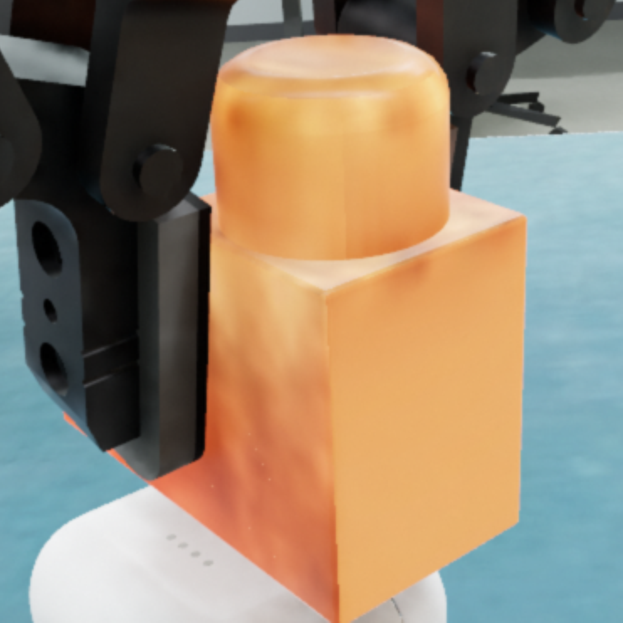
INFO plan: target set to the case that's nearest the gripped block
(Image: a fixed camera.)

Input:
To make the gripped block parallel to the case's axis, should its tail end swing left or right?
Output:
left
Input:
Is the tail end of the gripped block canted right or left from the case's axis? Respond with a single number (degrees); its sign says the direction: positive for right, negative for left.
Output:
1.6
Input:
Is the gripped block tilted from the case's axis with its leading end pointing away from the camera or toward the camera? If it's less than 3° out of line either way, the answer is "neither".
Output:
away
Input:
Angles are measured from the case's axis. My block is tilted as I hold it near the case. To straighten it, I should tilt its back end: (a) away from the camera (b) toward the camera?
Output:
a
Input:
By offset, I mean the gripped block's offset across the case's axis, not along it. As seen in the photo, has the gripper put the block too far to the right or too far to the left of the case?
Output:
It has put it too far to the right.
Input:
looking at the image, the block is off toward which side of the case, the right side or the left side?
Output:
the right side
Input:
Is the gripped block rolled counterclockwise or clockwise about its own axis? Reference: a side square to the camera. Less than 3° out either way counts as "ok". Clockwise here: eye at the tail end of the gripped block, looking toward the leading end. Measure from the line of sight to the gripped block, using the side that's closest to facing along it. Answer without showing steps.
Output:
counterclockwise
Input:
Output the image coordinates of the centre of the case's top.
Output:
(226, 532)
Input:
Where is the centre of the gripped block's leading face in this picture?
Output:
(273, 468)
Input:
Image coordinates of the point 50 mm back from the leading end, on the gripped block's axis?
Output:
(250, 107)
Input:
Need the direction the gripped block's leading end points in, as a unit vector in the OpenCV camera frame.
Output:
[0.04, 0.91, 0.40]
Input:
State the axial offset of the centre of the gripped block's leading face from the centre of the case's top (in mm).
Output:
9 mm
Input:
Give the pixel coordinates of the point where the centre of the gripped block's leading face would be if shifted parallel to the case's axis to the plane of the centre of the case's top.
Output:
(279, 529)
